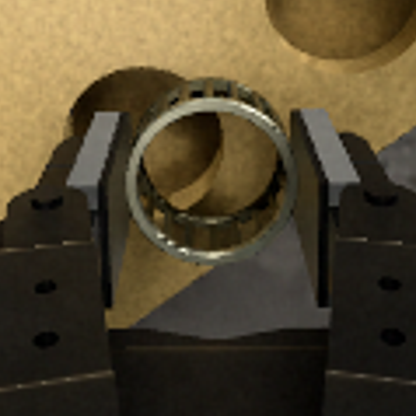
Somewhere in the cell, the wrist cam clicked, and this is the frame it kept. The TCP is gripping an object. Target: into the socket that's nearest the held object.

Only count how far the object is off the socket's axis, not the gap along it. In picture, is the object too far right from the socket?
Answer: Yes
